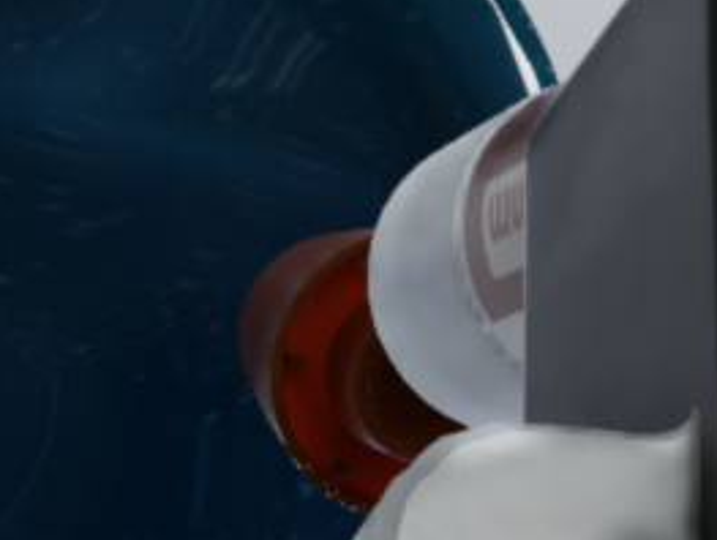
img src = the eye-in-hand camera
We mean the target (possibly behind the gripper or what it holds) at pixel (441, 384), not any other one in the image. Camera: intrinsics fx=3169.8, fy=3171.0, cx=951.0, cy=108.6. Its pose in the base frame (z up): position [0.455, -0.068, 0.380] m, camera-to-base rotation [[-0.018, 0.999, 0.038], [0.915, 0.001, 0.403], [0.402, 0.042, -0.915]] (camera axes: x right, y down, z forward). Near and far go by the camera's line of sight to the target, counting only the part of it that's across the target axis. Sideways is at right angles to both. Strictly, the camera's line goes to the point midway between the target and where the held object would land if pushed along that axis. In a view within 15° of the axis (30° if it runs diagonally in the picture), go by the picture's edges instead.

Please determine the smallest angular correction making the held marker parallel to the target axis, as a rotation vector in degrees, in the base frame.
[3, 14, 0]
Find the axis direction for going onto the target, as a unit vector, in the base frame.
[0.00, 0.00, -1.00]
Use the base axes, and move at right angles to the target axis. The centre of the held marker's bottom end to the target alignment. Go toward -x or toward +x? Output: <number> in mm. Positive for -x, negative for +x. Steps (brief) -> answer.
Move toward the bottom of the picture ≈ 7.3 mm, along [0.92, -0.39, 0.00]
Move further from the camera ≈ 1.4 mm, along [0.39, 0.92, 0.00]
x: 7.3 × 0.92 + 1.4 × 0.39 = 7.3 mm
Final answer: -7.3
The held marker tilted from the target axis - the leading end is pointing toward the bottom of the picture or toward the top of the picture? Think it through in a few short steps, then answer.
Leading end at (514, 284)
10 mm back along its center line: (572, 257)
If it were straight, that would be at (563, 300)
The difference has a component of 43.0 px toward the top of the picture
At about 17.8 px/mm, that's 43.0 / 17.8 = 2.4 mm
Its tail end leans asin(2.4 / 10) = 14° that way, so its leading end points toward the bottom of the picture
Final answer: Down
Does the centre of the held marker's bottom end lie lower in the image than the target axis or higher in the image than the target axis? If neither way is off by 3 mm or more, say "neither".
Higher
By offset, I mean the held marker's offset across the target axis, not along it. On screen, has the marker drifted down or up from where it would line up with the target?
Up
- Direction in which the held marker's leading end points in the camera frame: [-0.45, 0.20, 0.87]
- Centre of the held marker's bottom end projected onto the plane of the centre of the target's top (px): (466, 267)
